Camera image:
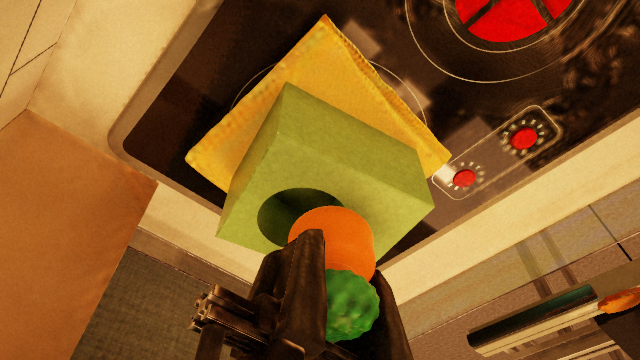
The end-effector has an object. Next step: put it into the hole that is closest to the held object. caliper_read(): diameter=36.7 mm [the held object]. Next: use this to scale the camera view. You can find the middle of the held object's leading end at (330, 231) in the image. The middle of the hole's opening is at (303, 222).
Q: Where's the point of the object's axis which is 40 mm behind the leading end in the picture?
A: (332, 312)
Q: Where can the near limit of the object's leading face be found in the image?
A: (331, 203)
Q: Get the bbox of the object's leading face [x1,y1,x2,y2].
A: [292, 203, 368, 256]
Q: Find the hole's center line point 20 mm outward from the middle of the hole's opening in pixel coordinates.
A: (301, 258)
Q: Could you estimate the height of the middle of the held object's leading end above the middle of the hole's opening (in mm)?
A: 1 mm
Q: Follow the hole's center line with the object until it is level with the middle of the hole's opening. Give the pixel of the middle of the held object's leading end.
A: (330, 230)
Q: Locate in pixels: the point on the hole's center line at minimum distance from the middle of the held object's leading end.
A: (303, 224)
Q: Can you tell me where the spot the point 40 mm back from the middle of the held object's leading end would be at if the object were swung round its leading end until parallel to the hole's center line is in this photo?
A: (331, 313)
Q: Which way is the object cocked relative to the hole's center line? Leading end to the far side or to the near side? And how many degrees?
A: far side, 1°
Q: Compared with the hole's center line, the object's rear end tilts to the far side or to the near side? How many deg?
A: near side, 1°
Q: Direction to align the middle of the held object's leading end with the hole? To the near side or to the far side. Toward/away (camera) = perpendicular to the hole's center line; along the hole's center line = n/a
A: near side
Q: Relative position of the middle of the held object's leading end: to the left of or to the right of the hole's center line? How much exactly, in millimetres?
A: right, 12 mm
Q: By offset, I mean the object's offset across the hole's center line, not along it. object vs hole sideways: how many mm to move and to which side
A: 12 mm, left
